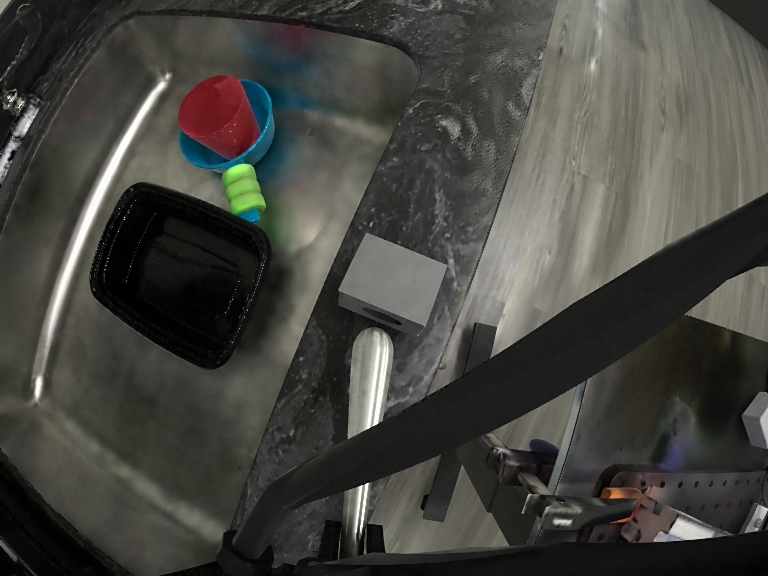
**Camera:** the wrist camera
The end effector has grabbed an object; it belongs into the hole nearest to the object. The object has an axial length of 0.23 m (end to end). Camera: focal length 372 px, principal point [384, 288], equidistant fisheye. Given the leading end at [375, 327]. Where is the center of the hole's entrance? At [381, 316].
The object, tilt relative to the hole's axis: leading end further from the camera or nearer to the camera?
Further
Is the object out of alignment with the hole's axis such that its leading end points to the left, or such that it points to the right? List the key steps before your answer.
Leading end at [375, 327]
50 mm back along its center line: [365, 424]
If it were straight, that would be at [337, 419]
The difference has a component of 27.6 px to the right
At about 2.14 px/mm, that's 27.6 / 2.14 = 12.9 mm
Its rear end leans asin(12.9 / 50) = 15° that way, so its leading end points to the left
=> Left
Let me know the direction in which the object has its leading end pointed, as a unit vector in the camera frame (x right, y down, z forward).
[0.09, -0.85, 0.52]
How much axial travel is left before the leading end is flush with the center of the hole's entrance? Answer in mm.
7.5 mm
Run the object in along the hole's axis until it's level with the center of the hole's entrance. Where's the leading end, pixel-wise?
[381, 314]
